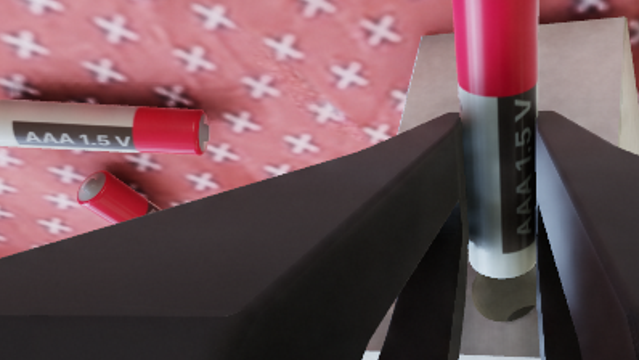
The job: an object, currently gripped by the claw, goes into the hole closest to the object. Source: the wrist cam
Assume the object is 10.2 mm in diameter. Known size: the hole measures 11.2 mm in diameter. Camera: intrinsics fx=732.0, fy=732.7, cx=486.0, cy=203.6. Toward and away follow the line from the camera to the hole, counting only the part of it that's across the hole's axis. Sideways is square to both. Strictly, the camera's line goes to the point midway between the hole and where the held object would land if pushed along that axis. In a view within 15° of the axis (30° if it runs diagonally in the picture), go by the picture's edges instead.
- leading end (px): (503, 258)
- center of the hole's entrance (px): (506, 288)
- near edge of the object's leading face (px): (517, 279)
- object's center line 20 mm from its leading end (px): (499, 144)
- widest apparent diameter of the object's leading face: 68 px
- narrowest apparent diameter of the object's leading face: 43 px
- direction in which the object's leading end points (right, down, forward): [0.04, 0.82, 0.58]
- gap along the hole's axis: 5 mm
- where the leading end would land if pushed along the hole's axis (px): (510, 272)
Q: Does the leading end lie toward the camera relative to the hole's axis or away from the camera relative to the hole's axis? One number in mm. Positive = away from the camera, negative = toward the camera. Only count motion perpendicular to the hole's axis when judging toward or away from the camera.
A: 2
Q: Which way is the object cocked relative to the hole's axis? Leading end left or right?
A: left
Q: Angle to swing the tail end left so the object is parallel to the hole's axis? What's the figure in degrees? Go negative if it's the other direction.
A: 19.3
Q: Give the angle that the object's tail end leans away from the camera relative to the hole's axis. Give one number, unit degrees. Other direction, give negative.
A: 15.8
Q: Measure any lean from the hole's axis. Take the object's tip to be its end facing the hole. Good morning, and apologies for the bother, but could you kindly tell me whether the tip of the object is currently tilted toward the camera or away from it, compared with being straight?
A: Toward
